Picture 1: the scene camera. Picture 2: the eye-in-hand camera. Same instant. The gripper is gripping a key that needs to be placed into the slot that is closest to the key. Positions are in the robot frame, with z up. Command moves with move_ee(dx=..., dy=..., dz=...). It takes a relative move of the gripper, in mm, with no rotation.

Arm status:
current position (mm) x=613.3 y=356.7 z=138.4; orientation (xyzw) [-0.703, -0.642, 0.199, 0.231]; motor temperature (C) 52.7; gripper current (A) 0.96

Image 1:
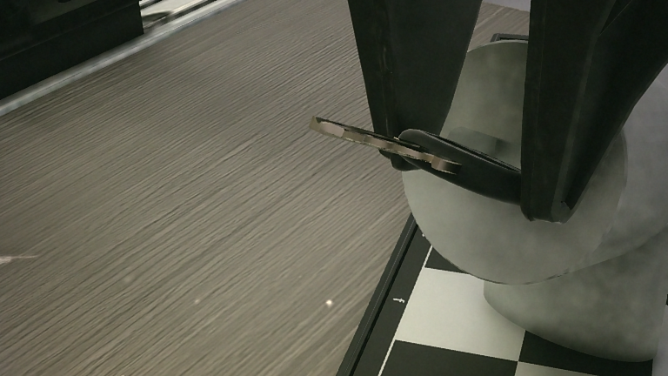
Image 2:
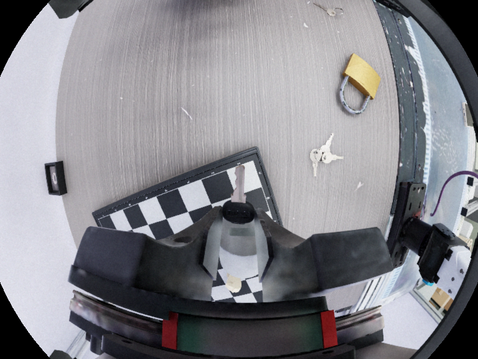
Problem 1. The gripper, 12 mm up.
move_ee(dx=0.0, dy=0.0, dz=12.0)

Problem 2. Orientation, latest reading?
[-0.703, -0.642, 0.199, 0.231]
